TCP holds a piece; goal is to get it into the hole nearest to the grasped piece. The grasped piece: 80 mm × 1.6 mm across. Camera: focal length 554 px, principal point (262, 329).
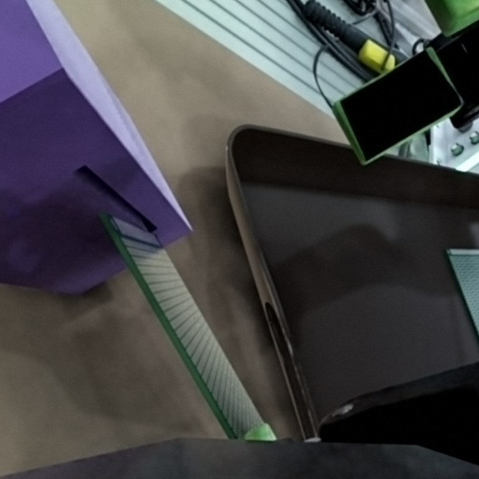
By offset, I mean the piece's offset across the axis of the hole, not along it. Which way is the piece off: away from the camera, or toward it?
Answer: away

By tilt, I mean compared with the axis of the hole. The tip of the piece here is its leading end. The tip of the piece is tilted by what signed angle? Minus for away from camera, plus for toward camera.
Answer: +6°
